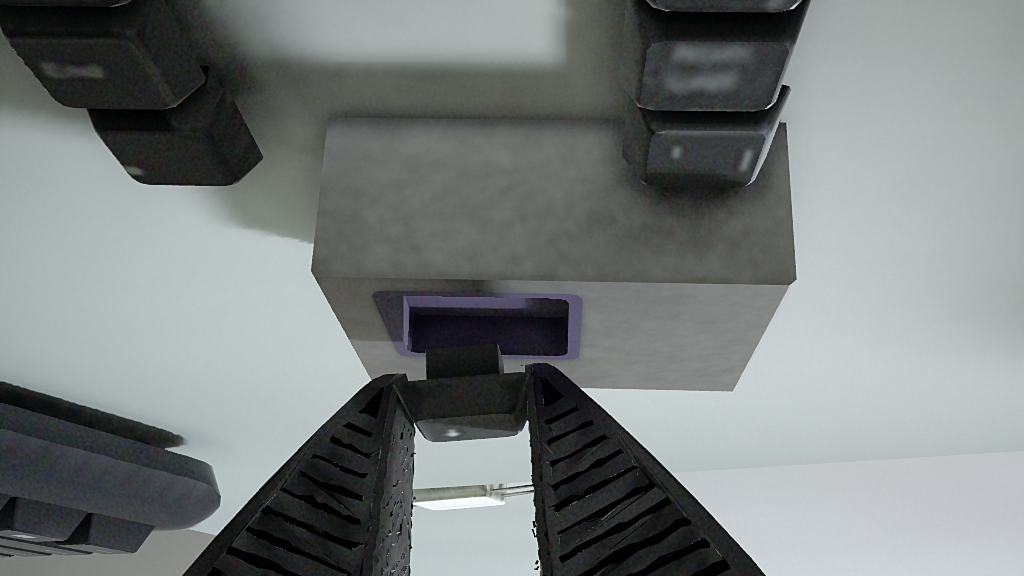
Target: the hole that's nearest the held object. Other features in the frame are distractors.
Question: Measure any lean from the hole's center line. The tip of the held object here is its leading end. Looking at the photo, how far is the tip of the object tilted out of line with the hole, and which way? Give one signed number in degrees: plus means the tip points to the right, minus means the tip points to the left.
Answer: -5.6°

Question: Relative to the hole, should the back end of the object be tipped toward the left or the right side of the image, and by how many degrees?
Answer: Toward the left side, 5.6 degrees

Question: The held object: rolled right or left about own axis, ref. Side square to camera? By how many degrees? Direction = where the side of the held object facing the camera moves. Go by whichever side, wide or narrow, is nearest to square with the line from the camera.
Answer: 5.8° left

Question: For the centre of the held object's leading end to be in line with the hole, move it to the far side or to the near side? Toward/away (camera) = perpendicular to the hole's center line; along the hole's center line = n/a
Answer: near side

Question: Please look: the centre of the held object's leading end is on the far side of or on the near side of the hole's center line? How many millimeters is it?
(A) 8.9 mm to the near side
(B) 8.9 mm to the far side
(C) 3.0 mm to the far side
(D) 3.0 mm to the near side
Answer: C

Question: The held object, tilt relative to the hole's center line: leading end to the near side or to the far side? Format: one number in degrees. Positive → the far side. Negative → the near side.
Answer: -0.5

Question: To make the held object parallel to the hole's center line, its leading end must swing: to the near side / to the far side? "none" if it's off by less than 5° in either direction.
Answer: none
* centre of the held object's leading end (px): x=465, y=357
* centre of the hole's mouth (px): x=482, y=328
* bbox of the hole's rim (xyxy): [384, 295, 569, 356]
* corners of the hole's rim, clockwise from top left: x=384, y=295, x=569, y=298, x=567, y=356, x=408, y=352
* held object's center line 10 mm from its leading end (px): x=468, y=427
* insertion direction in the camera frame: [0.04, -0.93, 0.37]
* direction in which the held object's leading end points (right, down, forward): [-0.06, -0.93, 0.35]
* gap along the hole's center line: 3.4 mm
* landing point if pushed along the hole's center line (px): x=466, y=334
